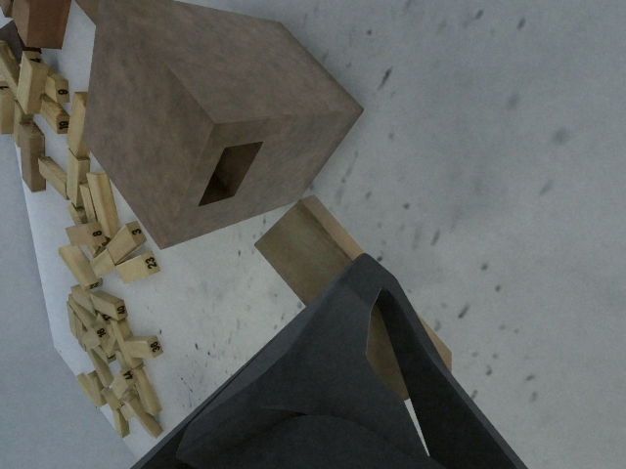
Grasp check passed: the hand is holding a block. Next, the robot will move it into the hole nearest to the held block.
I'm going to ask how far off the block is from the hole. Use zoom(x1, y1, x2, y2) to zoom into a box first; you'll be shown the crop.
zoom(50, 70, 420, 440)
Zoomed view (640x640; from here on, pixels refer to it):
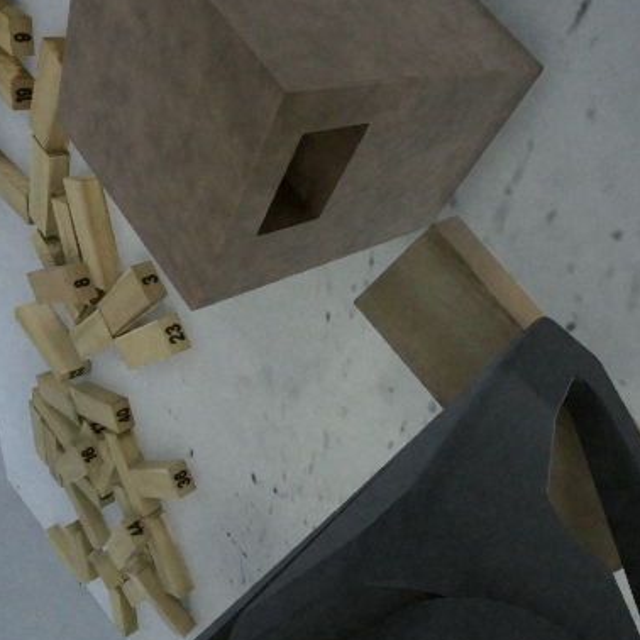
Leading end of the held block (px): (404, 257)
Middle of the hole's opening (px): (311, 181)
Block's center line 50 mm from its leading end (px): (583, 464)
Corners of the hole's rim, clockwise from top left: (303, 132), (370, 122), (318, 219), (255, 237)
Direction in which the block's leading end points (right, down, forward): [-0.65, -0.76, 0.05]
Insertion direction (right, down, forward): [-0.63, -0.75, 0.21]
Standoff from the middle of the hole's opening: 16.5 mm
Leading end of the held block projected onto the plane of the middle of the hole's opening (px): (352, 193)
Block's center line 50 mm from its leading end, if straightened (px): (584, 476)
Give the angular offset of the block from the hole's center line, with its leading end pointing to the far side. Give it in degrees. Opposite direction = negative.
-9
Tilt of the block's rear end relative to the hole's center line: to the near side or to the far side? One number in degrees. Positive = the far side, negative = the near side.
9
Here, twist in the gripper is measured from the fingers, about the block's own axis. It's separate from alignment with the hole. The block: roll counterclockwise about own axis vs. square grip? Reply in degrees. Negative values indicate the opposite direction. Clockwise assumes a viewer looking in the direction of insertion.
-6
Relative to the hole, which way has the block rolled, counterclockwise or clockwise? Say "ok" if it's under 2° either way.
Clockwise
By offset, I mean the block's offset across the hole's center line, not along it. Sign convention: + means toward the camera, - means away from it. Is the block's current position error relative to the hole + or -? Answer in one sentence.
The error is -.
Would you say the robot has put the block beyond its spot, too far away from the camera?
Yes
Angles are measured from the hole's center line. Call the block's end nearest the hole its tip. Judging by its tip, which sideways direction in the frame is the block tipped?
Left
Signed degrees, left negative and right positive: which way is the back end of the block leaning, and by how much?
+2°
